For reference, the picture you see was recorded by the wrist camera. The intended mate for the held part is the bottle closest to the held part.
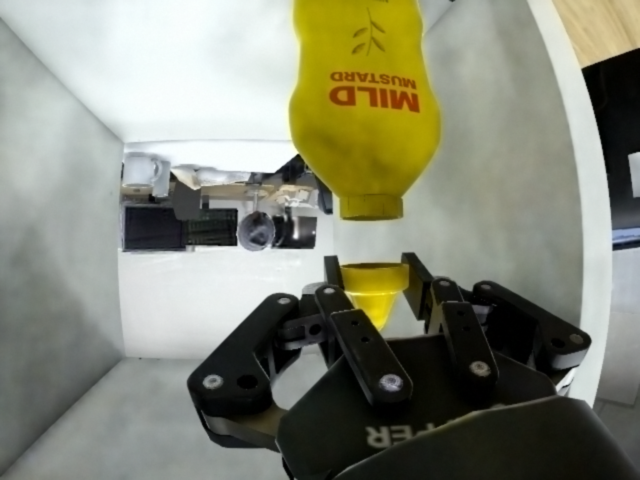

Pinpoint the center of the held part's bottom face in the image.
(372, 265)

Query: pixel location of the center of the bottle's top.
(371, 218)

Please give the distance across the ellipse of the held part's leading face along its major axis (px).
73 px

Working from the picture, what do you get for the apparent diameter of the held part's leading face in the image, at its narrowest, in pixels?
6 px

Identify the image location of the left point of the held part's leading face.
(336, 266)

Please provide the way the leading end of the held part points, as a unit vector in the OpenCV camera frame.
[-0.03, -1.00, 0.00]

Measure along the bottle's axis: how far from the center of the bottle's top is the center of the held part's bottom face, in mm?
24.0 mm

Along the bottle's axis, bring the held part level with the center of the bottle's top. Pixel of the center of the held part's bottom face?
(371, 219)

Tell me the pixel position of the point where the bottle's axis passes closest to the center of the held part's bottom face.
(372, 266)

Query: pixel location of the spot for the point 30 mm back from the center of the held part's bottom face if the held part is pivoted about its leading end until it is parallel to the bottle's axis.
(372, 321)

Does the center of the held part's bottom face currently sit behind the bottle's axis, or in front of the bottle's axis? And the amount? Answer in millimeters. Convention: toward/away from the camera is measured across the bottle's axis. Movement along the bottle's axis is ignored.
Unclear from this view: probably between 4.0 mm in front and 18.0 mm behind. I'd look again from closer, or from another side.

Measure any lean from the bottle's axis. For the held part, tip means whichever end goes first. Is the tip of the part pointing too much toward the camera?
Yes

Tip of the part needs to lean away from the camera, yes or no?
Yes
